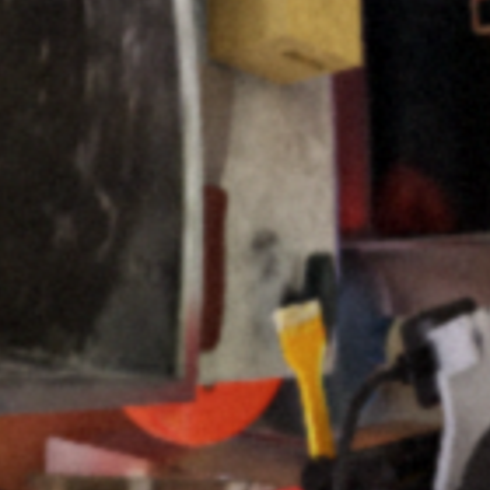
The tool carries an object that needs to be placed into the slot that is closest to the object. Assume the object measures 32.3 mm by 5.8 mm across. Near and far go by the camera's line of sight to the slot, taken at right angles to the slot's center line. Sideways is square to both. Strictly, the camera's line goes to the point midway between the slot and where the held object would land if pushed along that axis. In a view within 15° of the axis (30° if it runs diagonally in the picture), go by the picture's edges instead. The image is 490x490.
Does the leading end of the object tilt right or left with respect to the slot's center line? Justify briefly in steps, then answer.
Leading end at (295, 305)
50 mm back along its center line: (314, 402)
If it were straight, that would be at (281, 404)
The difference has a component of 32.3 px right
At about 1.78 px/mm, that's 32.3 / 1.78 = 18.1 mm
Its tail end leans asin(18.1 / 50) = 21° that way, so its leading end points left
Answer: left

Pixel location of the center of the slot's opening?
(307, 60)

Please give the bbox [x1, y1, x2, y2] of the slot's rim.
[282, 51, 331, 70]

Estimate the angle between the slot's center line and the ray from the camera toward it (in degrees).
72

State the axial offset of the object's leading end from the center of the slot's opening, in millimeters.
129.0

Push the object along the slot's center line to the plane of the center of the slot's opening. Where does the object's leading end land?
(307, 59)
